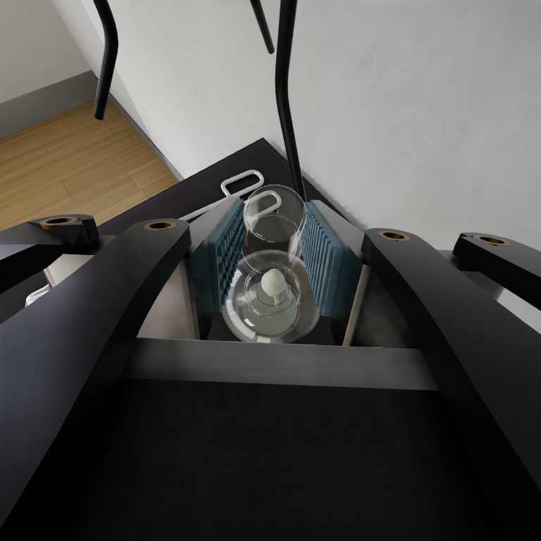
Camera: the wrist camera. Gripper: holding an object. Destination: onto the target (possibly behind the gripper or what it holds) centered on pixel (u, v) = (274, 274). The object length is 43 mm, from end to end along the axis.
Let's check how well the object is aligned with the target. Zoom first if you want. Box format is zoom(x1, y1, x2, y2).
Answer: zoom(210, 180, 330, 300)
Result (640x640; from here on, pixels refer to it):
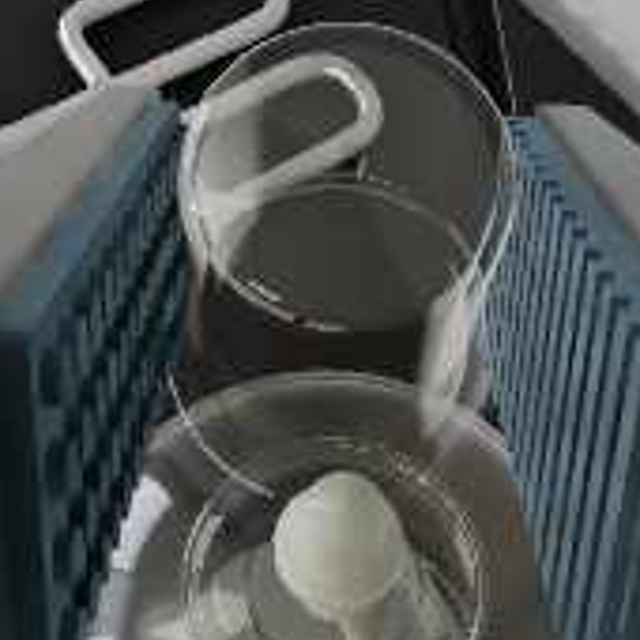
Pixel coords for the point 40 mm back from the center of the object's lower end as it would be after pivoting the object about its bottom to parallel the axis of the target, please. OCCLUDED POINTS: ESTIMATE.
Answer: [358, 90]
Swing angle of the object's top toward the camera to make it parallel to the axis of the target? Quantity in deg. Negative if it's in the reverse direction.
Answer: -9.4
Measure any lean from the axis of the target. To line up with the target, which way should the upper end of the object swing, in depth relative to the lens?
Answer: Away from the lens
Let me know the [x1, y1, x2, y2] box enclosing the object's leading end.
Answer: [166, 186, 503, 510]
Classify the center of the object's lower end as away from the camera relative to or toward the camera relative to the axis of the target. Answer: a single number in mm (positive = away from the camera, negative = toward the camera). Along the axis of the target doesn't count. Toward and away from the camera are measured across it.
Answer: 5.8
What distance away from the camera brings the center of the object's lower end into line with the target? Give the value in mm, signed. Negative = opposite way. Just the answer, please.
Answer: -5.8
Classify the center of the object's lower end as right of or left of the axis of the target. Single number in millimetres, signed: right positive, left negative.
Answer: -3.3
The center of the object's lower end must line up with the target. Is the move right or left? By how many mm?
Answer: right, 3.3 mm
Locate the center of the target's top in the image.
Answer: [345, 503]
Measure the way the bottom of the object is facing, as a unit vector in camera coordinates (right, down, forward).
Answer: [-0.01, 0.19, 0.98]
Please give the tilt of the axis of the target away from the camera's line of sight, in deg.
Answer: 19.7°
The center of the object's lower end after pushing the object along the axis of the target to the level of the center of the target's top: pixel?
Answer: [324, 457]
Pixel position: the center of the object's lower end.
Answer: [335, 344]
